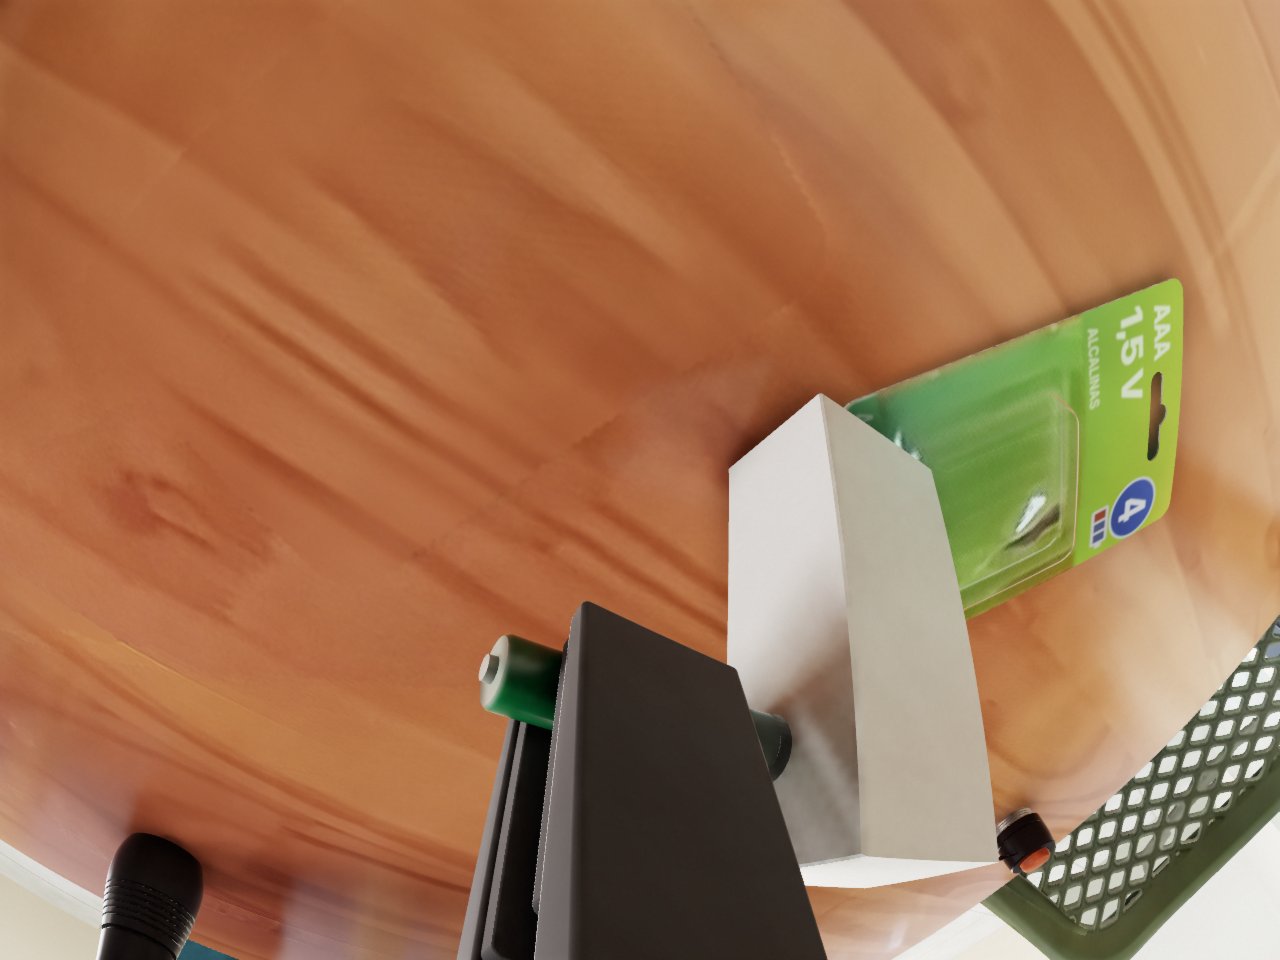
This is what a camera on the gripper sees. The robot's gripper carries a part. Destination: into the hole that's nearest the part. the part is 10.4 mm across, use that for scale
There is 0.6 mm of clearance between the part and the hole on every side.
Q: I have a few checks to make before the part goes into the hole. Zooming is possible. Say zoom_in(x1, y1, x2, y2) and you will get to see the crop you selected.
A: zoom_in(710, 680, 840, 810)
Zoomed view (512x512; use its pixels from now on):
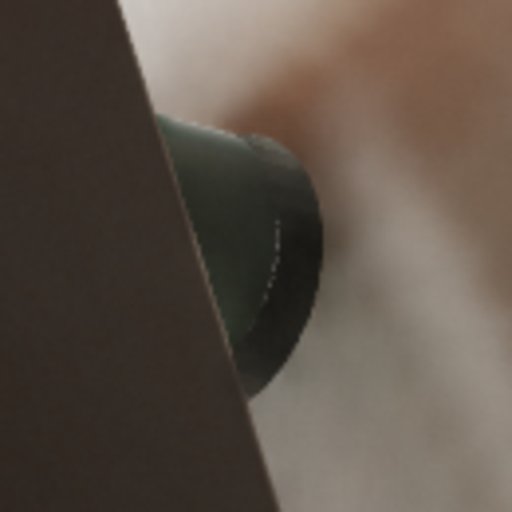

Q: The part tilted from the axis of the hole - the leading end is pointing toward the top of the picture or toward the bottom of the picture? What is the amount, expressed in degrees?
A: 1° up

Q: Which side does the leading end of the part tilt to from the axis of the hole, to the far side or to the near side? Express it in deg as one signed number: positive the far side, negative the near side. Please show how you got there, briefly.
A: If it were straight, the part would be seen about 50° from end-on
It's seen about 52° from end-on
Its back end leans 52 - 50 = 2° to the far side, so its leading end points to the near side
Answer: -2

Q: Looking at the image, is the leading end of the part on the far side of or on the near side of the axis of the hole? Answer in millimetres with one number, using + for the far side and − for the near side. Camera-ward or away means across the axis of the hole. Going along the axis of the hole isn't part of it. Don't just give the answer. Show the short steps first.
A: Leading end at (197, 260), hole at (218, 276)
Gap along the axis ≈ 0.6 mm
Pushed straight in, it lands at (208, 263)
Its miss has a component of 13.4 px to the far side
Scale that way ≈ 16.41 px/mm
Offset = 13.4 / 16.41 = 0.8 mm
Answer: 0.8
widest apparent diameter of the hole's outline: 292 px
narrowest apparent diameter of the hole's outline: 190 px
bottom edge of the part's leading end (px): (162, 386)
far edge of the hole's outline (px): (129, 253)
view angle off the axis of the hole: 50°
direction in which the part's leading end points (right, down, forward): [0.85, 0.39, 0.35]
